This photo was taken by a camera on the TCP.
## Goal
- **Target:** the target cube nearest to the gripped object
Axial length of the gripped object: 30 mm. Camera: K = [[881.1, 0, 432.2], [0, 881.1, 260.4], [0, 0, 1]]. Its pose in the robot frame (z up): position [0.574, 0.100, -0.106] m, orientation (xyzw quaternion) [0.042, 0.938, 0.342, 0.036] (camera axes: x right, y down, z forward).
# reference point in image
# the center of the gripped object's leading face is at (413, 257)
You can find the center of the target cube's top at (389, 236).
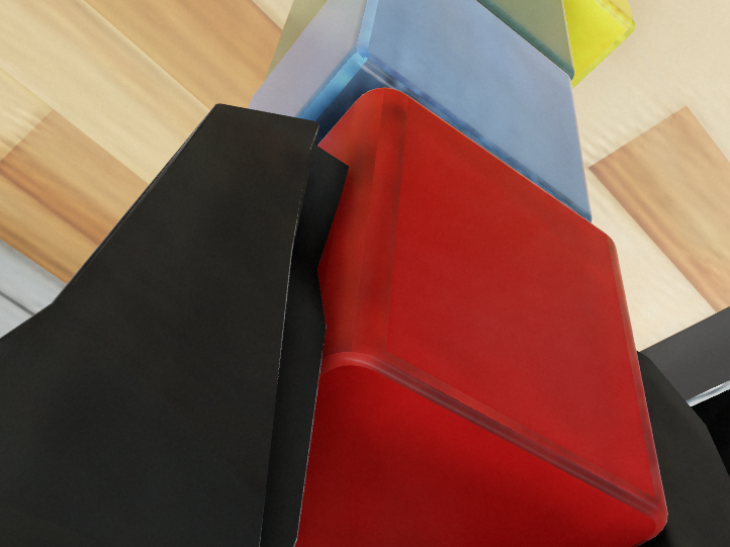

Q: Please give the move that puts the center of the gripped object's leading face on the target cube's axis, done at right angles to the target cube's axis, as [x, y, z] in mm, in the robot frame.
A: [2.5, -0.7, 0.0]

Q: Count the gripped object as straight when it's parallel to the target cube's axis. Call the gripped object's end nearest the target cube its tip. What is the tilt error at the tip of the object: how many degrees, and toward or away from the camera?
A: 2° toward the camera

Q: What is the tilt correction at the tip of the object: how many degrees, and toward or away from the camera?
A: 2° away from the camera

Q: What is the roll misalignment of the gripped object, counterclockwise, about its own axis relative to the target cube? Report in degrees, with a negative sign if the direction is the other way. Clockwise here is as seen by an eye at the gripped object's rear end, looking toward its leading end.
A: 1

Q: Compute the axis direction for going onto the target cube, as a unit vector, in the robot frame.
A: [0.00, 0.00, -1.00]

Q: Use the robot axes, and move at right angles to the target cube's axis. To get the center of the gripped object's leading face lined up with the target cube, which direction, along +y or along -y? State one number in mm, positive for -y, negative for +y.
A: 1

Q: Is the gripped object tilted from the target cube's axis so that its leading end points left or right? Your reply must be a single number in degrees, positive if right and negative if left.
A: -1

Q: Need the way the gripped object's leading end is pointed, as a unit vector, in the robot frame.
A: [0.01, -0.03, -1.00]

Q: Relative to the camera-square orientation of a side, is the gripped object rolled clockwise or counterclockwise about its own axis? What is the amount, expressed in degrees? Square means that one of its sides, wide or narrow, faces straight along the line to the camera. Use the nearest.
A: Clockwise, 35°

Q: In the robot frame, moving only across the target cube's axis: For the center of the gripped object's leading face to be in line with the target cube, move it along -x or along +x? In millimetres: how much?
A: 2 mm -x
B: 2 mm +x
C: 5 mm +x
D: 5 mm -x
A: B
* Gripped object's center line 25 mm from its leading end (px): (398, 476)
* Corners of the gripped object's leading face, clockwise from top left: (378, 69), (629, 245), (438, 394), (206, 269)
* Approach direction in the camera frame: [0.04, -0.64, 0.76]
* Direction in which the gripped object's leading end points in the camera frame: [0.03, -0.67, 0.75]
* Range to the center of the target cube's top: 8.7 cm
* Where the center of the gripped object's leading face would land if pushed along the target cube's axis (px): (415, 240)
